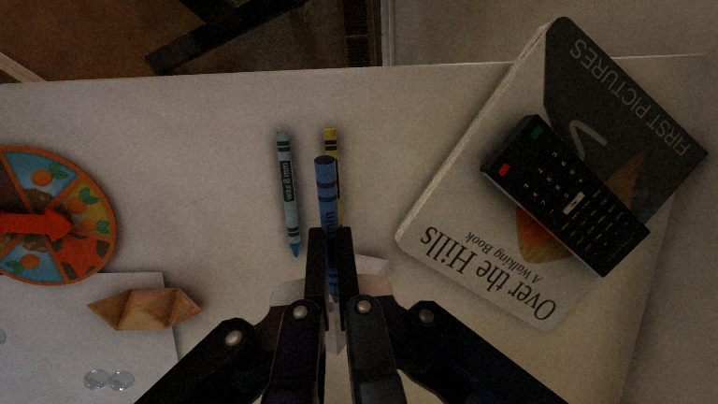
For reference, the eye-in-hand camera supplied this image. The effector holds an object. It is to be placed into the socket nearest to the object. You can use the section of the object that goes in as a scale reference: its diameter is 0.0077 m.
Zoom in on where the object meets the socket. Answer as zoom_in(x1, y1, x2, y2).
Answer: zoom_in(290, 230, 390, 330)
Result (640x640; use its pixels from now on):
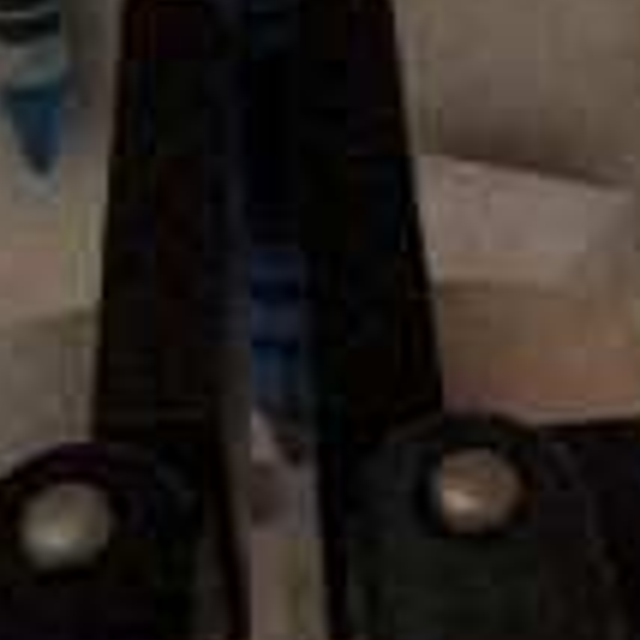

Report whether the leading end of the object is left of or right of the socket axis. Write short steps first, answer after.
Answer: Leading end at x=298, y=457, socket at x=244, y=495
Gap along the axis ≈ 2.8 mm
Pushed straight in, it lands at x=300, y=485
Its miss has a component of 56.9 px right
Scale that way ≈ 11.7 px/mm
Offset = 56.9 / 11.7 = 4.9 mm
So: right

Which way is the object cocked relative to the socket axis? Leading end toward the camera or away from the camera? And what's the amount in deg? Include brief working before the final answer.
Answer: If it were straight, the object would be seen about 55° from end-on
It's seen about 36° from end-on
Its tail end leans 55 - 36 = 19° toward the camera, so its leading end points away from the camera
So: 19° away
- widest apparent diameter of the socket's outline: 107 px
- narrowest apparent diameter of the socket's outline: 66 px
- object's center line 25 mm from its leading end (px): x=281, y=259
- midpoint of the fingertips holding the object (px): x=267, y=83
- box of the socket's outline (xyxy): [191, 462, 297, 530]
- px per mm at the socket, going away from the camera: 7.3
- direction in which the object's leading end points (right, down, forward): [0.01, 0.82, 0.57]
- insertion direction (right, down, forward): [0.05, 0.96, 0.28]
